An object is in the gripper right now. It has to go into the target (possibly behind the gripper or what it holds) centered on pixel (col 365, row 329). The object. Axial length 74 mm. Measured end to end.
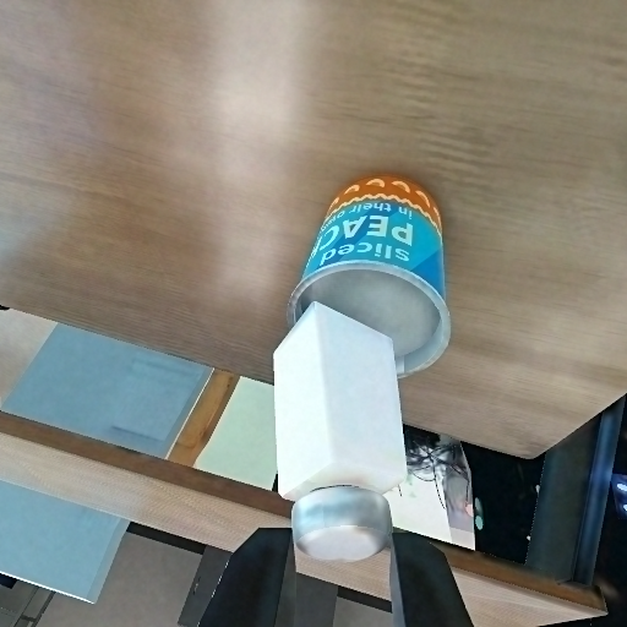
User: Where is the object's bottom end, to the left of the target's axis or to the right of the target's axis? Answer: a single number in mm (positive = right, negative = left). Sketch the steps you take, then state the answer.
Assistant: Leading end at (330,345), target at (365,329)
Gap along the axis ≈ 10.1 mm
Pushed straight in, it lands at (335,327)
Its miss has a component of 29.7 px left
Scale that way ≈ 2.41 px/mm
Offset = 29.7 / 2.41 = 12.3 mm
=> -12.3
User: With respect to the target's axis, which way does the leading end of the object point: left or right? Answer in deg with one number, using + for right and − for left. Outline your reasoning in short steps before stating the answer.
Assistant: Leading end at (330,345)
50 mm back along its center line: (340,463)
If it were straight, that would be at (300,464)
The difference has a component of 38.7 px right
At about 3.29 px/mm, that's 38.7 / 3.29 = 11.8 mm
Its back end leans asin(11.8 / 50) = 14° that way, so its leading end points left
=> -14
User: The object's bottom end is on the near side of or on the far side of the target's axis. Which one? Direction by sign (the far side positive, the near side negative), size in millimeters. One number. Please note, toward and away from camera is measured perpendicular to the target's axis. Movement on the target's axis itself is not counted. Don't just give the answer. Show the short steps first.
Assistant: Leading end at (330,345), target at (365,329)
Gap along the axis ≈ 10.1 mm
Pushed straight in, it lands at (335,327)
Its miss has a component of 4.5 px to the far side
Scale that way ≈ 1.66 px/mm
Offset = 4.5 / 1.66 = 2.7 mm
=> +2.7
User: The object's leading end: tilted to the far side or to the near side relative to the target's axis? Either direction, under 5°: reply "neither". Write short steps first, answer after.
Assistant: If it were straight, the object would be seen about 49° from end-on
It's seen about 46° from end-on
Its back end leans 49 - 46 = 3° to the near side, so its leading end points to the far side
=> neither
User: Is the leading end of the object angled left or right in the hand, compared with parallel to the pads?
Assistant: left
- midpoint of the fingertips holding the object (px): (341,544)
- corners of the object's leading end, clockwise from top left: (314,298), (392,337), (344,382), (270,352)
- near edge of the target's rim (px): (379,271)
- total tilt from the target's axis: 14°
